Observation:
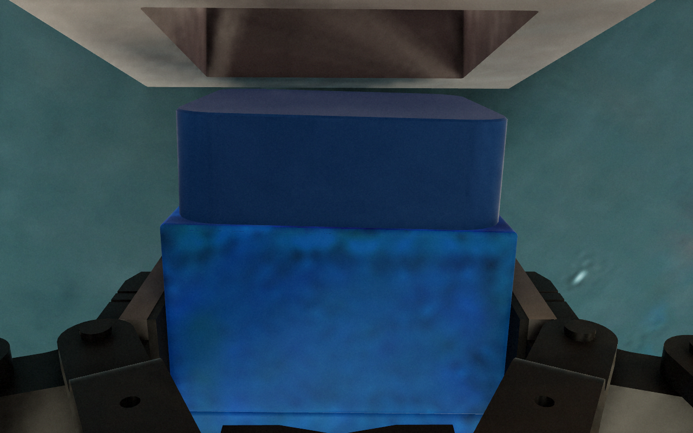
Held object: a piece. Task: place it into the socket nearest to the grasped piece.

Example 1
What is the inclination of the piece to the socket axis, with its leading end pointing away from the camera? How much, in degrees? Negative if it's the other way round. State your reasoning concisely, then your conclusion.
If it were straight, the piece would be seen about 82° from end-on
It's seen about 95° from end-on
Its rear end leans 95 - 82 = 13° further from the camera, so its leading end points nearer to the camera
Final answer: -13

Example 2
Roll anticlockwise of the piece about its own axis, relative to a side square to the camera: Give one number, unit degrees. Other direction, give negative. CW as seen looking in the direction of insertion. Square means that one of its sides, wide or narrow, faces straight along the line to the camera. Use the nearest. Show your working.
Across its leading end, its midline runs from (199, 97) to (483, 102)
Square to the camera, that would run from (199, 97) to (483, 102)
So it's rolled about 0°
Final answer: 0

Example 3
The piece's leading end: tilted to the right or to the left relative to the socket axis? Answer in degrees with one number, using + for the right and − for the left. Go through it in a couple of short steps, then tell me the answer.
Leading end at (341, 99)
50 mm back along its center line: (338, 316)
If it were straight, that would be at (341, 331)
The difference has a component of 3.4 px to the left
At about 4.44 px/mm, that's 3.4 / 4.44 = 0.8 mm
Its rear end leans asin(0.8 / 50) = 1° that way, so its leading end points to the right
Final answer: +1

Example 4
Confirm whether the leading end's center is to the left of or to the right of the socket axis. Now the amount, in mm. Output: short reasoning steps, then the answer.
Leading end at (341, 99), socket at (337, 51)
Gap along the axis ≈ 9.4 mm
Pushed straight in, it lands at (341, 55)
Its miss has a component of 4.0 px to the right
Scale that way ≈ 4.74 px/mm
Offset = 4.0 / 4.74 = 0.8 mm
Final answer: right, 0.8 mm

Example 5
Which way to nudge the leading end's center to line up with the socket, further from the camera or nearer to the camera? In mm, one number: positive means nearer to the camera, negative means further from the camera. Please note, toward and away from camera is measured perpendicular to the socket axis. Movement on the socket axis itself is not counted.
+4.5

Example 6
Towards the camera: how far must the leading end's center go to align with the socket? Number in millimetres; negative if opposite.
+4.5
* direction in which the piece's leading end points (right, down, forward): [0.02, -0.97, -0.25]
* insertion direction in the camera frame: [0.00, -1.00, -0.03]
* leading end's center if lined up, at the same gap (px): (337, 96)
